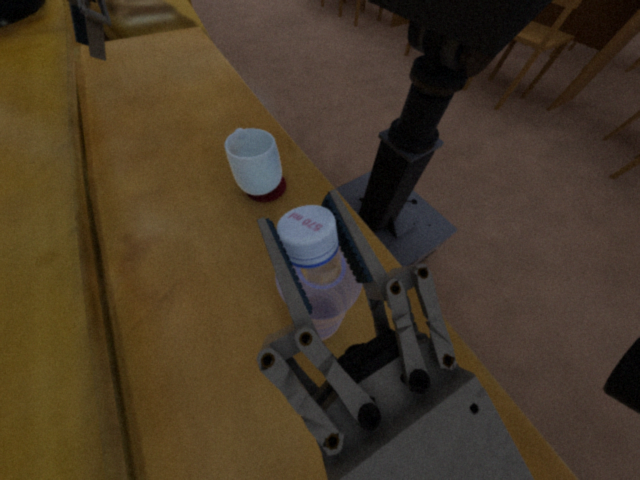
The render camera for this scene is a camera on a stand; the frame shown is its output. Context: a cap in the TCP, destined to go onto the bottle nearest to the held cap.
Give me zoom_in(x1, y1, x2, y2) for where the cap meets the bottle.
zoom_in(250, 190, 360, 300)
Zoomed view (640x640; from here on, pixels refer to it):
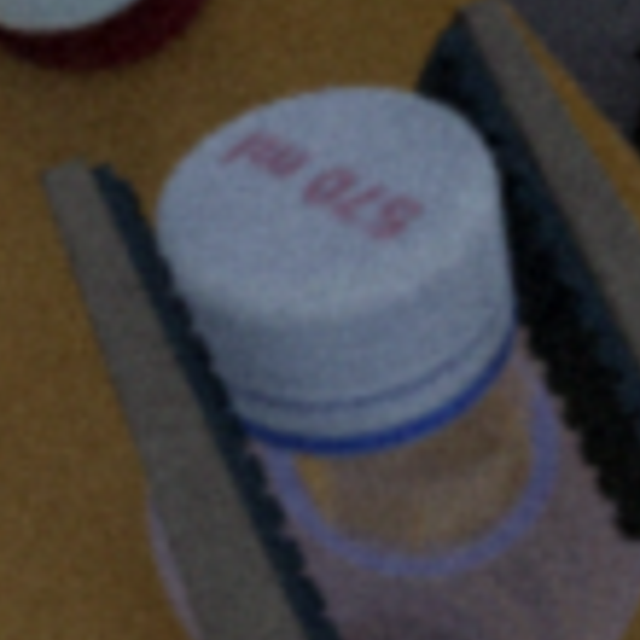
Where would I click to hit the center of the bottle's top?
[408, 382]
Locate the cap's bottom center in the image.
[358, 333]
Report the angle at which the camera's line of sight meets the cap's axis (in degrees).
45
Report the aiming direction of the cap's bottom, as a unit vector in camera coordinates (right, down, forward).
[0.15, 0.71, 0.69]
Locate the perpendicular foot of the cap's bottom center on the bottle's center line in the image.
[409, 355]
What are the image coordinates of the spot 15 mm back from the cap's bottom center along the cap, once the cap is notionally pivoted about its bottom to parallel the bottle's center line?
[356, 261]
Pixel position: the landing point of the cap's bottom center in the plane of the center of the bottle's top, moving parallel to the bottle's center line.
[359, 361]
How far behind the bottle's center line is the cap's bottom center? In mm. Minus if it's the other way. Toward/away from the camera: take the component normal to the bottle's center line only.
+2.5
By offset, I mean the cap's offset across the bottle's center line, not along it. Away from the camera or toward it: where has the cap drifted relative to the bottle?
Away from it
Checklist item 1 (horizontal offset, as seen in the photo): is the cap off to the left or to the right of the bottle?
Left
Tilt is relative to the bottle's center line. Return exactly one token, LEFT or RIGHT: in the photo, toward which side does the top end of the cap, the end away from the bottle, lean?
LEFT
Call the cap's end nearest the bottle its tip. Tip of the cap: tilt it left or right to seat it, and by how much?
Left by 9°
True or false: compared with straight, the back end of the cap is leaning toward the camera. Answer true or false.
false
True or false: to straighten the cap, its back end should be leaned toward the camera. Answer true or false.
true
